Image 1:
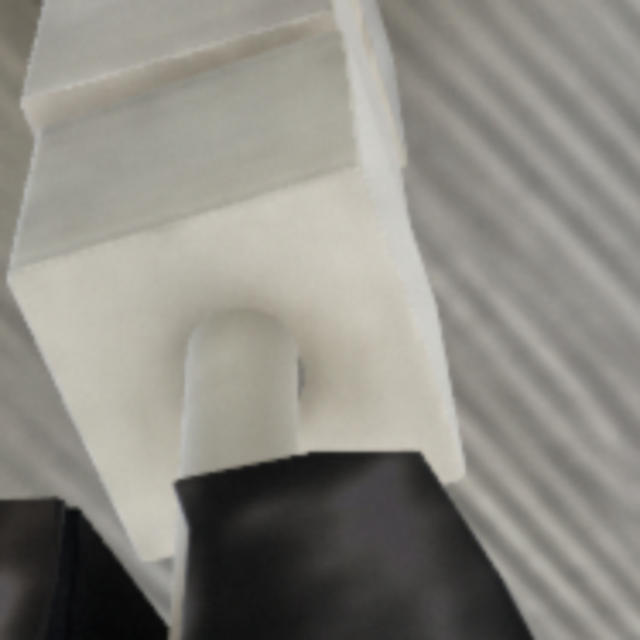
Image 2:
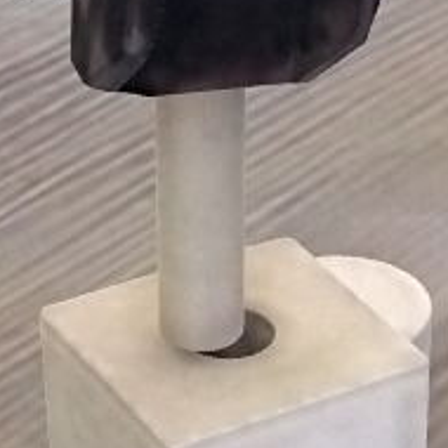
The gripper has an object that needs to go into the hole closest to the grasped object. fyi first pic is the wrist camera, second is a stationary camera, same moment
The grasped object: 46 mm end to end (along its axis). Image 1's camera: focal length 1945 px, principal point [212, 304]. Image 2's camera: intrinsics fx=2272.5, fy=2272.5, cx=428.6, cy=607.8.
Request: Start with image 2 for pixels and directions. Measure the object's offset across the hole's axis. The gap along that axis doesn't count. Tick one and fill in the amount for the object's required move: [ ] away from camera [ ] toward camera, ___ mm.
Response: Away from camera, 0.6 mm
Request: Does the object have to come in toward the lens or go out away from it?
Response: out
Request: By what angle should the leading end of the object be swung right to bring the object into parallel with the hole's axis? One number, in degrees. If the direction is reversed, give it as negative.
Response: 1.3
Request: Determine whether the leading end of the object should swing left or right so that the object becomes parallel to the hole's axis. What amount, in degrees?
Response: Right, 1.3°
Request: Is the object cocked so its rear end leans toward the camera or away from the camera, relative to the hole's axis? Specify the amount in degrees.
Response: Toward, 0.4°
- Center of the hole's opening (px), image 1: [243, 376]
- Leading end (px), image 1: [242, 350]
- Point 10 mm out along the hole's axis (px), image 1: [244, 448]
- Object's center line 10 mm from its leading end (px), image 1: [240, 424]
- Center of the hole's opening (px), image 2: [229, 332]
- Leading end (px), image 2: [201, 330]
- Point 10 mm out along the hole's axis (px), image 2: [227, 247]
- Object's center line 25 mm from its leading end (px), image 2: [199, 107]
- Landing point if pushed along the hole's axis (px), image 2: [201, 336]
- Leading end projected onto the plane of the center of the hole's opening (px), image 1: [242, 346]
